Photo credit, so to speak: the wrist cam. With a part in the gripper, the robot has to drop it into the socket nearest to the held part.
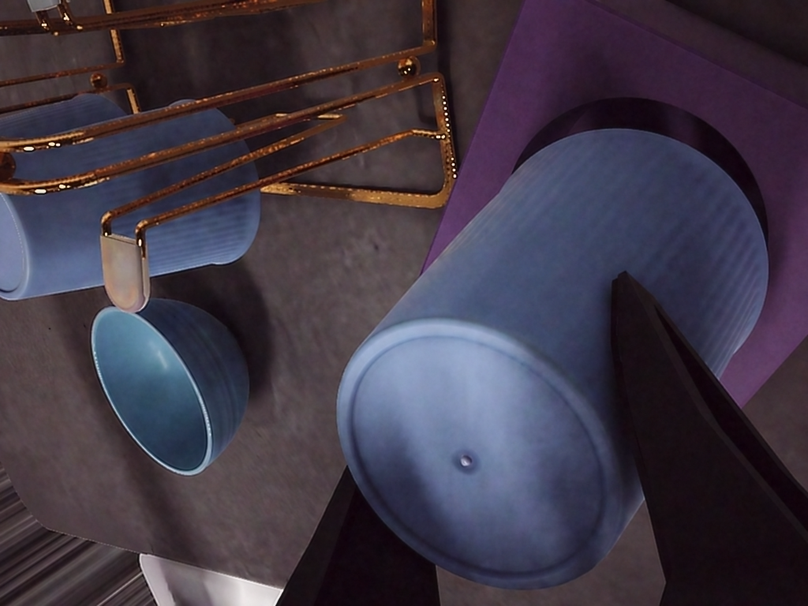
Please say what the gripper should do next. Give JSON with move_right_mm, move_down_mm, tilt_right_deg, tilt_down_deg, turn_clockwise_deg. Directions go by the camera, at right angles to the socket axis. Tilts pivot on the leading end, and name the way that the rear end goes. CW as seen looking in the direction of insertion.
{"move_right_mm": -4.6, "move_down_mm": -4.4, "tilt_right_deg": -7, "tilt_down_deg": 3, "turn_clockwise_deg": 0}
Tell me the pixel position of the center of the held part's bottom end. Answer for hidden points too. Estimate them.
(613, 267)
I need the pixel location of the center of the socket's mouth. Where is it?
(621, 233)
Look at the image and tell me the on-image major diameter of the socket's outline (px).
271
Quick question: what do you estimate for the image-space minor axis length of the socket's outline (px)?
248
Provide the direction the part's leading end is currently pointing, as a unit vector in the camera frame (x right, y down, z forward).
[0.49, -0.37, 0.79]
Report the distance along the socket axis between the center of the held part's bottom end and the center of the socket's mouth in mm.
17.1 mm
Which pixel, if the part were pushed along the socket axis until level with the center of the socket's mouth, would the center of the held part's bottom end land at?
(633, 249)
